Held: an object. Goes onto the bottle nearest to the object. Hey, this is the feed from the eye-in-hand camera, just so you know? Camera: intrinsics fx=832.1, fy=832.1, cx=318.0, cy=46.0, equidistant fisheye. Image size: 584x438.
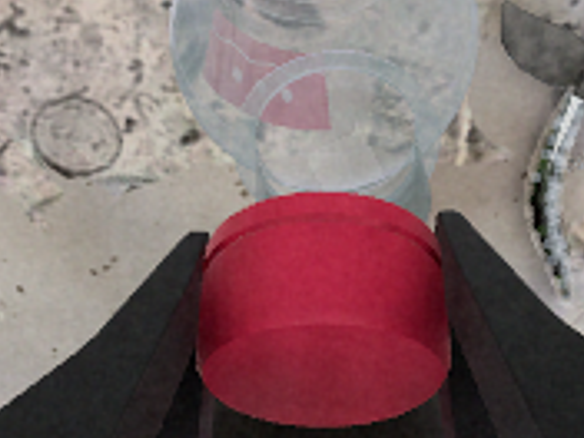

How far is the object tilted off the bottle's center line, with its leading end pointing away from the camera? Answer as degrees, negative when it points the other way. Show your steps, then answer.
If it were straight, the object would be seen about 41° from end-on
It's seen about 56° from end-on
Its back end leans 56 - 41 = 15° away from the camera, so its leading end points towards the camera
=> -15

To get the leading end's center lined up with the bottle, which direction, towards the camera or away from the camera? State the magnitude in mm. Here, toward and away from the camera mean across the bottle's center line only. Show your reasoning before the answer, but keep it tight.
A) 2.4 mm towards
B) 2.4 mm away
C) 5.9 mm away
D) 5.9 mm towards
Leading end at x=323, y=264, bottle at x=343, y=208
Gap along the axis ≈ 8.9 mm
Pushed straight on, it lands at x=320, y=223
Its miss has a component of 13.1 px away from the camera
Scale that way ≈ 5.51 px/mm
Offset = 13.1 / 5.51 = 2.4 mm
=> A

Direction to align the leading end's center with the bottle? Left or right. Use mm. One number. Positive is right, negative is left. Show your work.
Leading end at x=323, y=264, bottle at x=343, y=208
Gap along the axis ≈ 8.9 mm
Pushed straight on, it lands at x=320, y=223
Its miss has a component of 24.5 px left
Scale that way ≈ 7.03 px/mm
Offset = 24.5 / 7.03 = 3.5 mm
=> 3.5

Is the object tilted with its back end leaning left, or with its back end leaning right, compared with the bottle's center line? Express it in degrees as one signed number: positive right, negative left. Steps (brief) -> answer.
Leading end at x=323, y=264
10 mm back along its center line: x=323, y=328
If it were straight, that would be at x=327, y=315
The difference has a component of 5.3 px left
At about 7.93 px/mm, that's 5.3 / 7.93 = 0.7 mm
Its back end leans asin(0.7 / 10) = 4° that way, so its leading end points right
=> -4

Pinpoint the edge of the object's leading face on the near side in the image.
x=313, y=190

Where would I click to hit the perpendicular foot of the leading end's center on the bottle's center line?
x=348, y=248
